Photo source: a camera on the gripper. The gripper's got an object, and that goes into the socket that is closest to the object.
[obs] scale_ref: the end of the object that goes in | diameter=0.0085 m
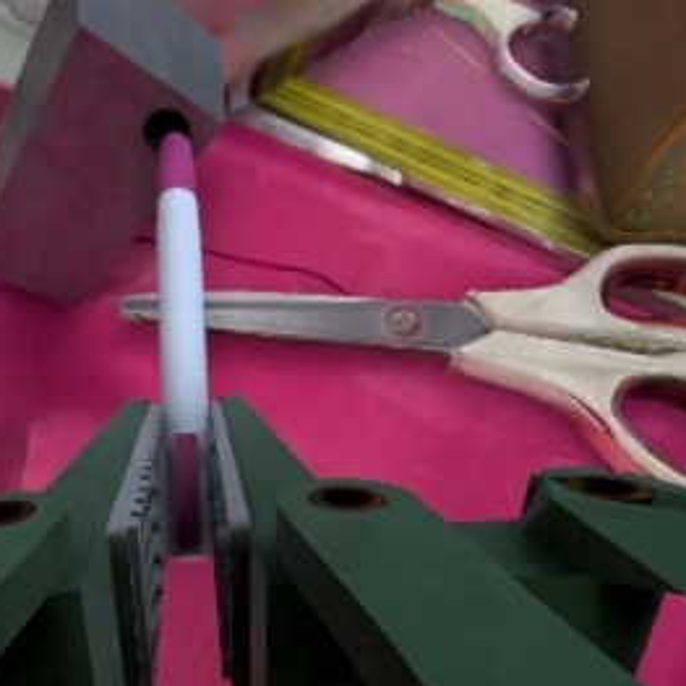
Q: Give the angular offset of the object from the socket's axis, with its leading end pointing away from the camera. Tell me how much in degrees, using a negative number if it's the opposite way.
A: 0.0
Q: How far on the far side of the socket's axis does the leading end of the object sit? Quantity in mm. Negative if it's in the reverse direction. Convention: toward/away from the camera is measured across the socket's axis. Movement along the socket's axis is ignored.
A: -0.2
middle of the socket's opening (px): (166, 132)
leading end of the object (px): (174, 140)
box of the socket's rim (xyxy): [144, 109, 189, 152]
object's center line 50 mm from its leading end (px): (182, 340)
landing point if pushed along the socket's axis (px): (174, 130)
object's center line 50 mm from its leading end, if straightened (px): (183, 340)
